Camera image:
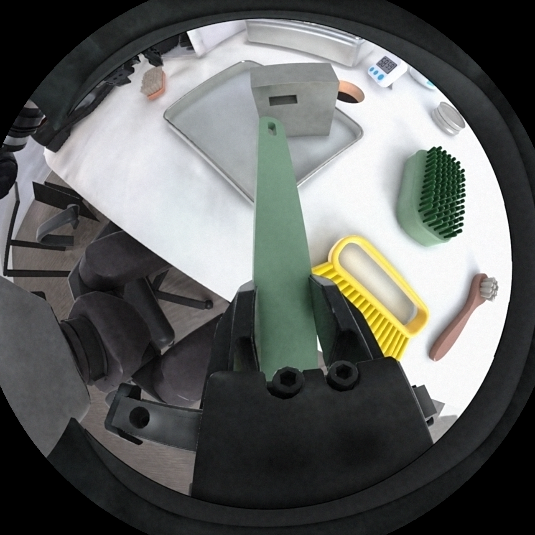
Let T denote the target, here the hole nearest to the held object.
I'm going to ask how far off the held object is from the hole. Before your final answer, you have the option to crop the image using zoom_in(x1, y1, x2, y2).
zoom_in(200, 60, 360, 220)
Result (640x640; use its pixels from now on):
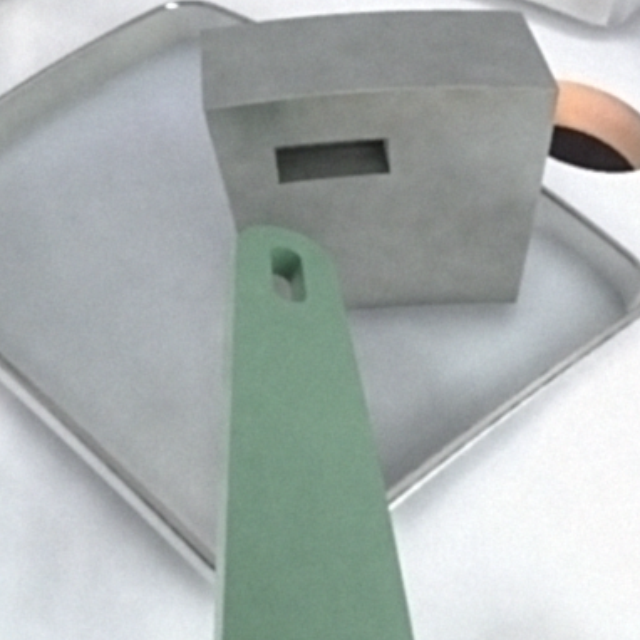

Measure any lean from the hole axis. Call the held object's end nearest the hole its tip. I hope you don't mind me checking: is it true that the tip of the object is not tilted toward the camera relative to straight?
Yes

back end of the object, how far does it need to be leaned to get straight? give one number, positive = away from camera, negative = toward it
+13°

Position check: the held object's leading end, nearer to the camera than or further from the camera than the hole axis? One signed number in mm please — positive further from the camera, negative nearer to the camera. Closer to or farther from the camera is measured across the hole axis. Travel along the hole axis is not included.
+4

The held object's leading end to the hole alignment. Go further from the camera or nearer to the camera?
Nearer

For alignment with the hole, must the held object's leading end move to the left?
No

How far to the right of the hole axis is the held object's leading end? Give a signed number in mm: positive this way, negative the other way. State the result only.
-14

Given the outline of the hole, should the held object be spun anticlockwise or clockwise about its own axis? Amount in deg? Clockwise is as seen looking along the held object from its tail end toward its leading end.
Anticlockwise, 26 degrees

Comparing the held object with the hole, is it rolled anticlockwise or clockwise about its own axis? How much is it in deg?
Clockwise, 26 degrees

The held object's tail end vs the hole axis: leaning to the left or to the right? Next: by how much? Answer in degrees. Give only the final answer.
Right, 1 degree

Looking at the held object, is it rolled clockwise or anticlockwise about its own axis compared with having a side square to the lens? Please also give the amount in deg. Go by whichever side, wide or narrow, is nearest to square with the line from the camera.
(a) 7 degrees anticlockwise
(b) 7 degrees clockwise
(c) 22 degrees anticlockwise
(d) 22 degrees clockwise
d

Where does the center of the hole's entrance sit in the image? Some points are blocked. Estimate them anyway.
(332,160)

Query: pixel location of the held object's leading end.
(277,241)

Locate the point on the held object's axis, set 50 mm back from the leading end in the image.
(292,390)

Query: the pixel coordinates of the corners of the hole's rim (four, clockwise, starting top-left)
(271,147), (389,137), (390,174), (278,184)

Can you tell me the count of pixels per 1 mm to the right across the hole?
4.5

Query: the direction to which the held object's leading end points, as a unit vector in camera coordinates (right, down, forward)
[-0.05, -0.96, 0.26]

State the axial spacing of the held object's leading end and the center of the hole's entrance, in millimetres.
22 mm

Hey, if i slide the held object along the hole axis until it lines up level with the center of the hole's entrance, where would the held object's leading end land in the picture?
(271,179)
